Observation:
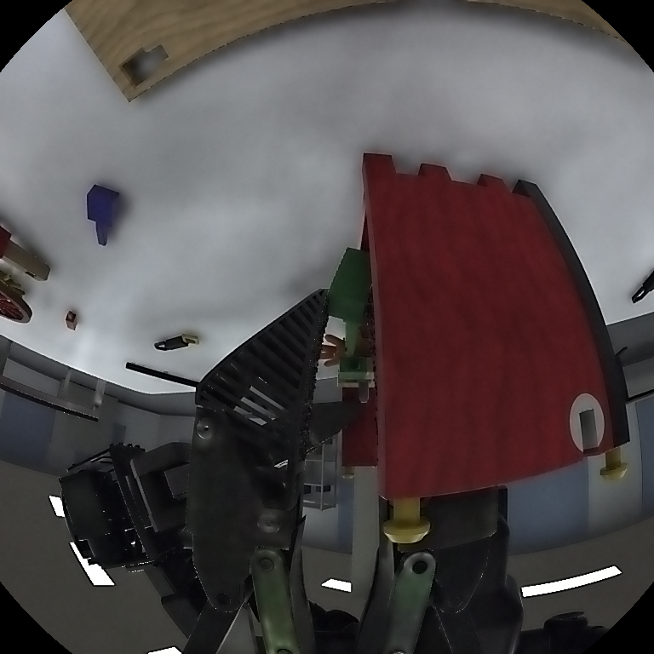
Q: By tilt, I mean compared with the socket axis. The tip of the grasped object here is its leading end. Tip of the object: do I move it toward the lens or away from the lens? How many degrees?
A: Away from the lens, 5°
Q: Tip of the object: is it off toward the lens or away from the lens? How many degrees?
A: Toward the lens, 5°
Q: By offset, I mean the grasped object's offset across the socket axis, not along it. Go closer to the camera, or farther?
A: Closer.
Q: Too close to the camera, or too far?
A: Too far.
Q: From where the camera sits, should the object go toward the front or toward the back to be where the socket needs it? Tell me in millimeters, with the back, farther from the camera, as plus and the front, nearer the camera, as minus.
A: -5 mm
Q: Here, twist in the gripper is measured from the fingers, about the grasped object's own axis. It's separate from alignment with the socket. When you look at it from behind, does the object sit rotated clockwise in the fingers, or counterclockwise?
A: clockwise
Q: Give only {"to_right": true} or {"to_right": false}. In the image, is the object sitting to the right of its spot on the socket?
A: {"to_right": false}
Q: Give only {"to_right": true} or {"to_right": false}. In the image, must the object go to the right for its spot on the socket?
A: {"to_right": true}
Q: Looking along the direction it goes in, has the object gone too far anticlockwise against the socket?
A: No
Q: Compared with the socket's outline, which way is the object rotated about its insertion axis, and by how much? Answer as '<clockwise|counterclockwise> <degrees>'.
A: clockwise 17
